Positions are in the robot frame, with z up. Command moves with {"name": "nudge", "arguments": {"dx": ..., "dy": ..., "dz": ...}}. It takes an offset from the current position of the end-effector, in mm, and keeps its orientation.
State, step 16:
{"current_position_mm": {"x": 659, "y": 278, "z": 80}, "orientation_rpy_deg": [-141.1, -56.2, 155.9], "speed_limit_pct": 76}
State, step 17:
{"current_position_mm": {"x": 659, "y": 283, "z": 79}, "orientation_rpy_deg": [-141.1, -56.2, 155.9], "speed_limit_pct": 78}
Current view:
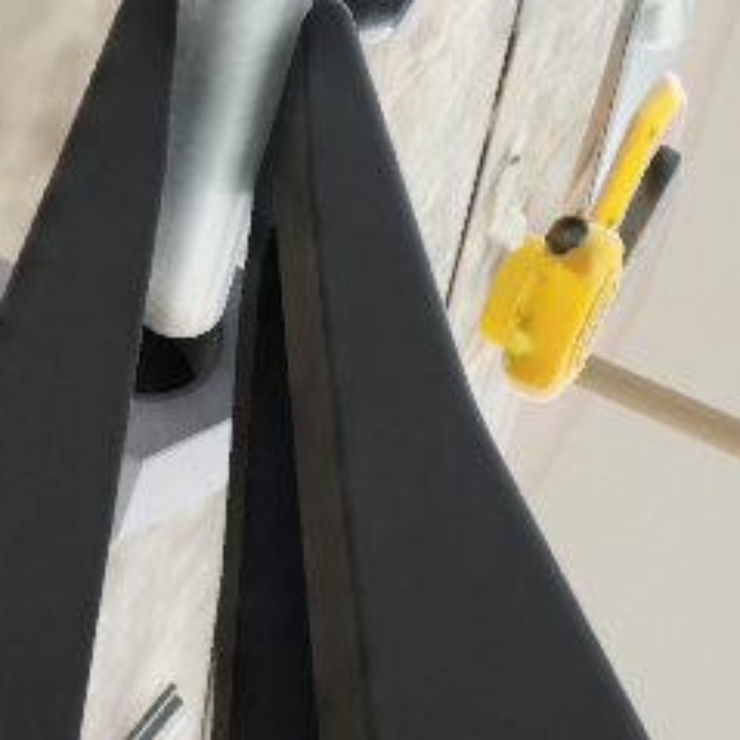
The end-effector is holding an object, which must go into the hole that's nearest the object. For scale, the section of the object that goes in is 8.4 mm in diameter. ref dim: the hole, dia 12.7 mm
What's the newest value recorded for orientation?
[-141.1, -56.2, 155.9]

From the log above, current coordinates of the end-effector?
{"x": 659, "y": 283, "z": 79}

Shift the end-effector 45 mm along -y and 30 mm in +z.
{"name": "nudge", "arguments": {"dx": 0, "dy": -45, "dz": 30}}

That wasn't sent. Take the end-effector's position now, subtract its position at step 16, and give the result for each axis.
{"x": 0, "y": 5, "z": -1}
